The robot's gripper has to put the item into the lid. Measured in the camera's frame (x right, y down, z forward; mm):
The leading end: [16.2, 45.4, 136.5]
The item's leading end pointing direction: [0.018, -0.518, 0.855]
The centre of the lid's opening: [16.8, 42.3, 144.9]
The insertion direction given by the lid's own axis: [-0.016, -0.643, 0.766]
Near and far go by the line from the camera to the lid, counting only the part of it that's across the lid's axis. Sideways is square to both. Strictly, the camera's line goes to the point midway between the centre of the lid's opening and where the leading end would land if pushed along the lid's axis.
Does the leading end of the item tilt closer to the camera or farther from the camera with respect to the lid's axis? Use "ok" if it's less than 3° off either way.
farther

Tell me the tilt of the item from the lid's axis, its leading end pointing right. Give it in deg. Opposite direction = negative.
1

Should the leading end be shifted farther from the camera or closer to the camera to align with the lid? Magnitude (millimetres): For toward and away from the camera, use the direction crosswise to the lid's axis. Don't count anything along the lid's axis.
farther, 3.1 mm
